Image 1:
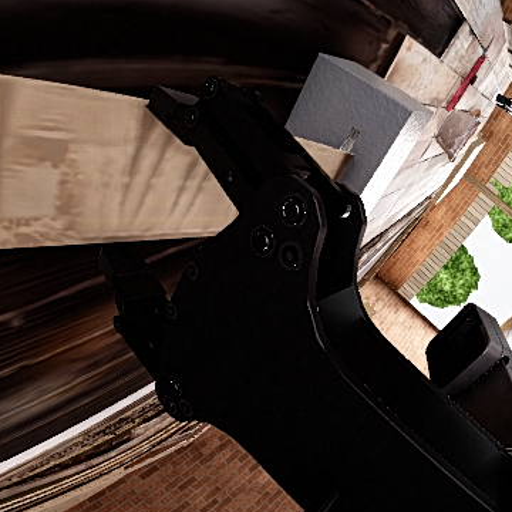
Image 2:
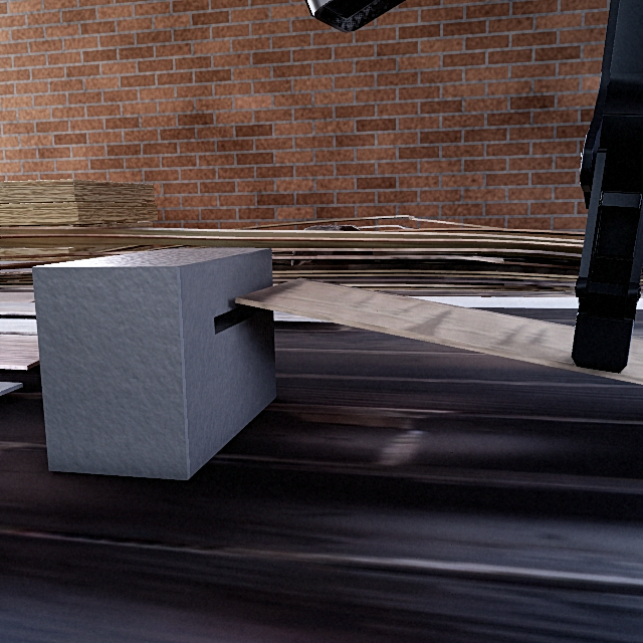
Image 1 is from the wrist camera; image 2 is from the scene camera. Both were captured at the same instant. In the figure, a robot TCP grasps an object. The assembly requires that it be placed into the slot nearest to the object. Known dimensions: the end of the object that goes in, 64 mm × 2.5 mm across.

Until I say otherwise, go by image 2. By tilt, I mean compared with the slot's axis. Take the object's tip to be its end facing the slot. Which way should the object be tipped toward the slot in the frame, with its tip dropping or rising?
dropping
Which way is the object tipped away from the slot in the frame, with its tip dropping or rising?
rising
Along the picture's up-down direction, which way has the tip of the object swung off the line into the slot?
Upward
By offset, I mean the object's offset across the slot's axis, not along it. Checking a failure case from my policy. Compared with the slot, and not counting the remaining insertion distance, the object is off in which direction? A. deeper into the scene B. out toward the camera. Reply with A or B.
A
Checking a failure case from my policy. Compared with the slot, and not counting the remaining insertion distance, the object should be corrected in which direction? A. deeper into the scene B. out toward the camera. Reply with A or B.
B
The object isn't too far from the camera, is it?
Yes, it is.
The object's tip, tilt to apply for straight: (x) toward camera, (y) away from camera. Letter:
x
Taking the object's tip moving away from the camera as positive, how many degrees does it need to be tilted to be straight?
-10.2°
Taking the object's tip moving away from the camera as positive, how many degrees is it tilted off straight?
10.2°
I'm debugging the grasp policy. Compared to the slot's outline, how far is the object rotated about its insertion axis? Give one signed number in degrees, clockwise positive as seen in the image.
-3.0°
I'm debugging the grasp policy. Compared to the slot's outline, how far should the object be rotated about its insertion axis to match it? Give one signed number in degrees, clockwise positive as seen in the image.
3.0°
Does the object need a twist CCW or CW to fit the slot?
It needs a 3.0° twist CW.
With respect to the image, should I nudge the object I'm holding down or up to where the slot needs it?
down
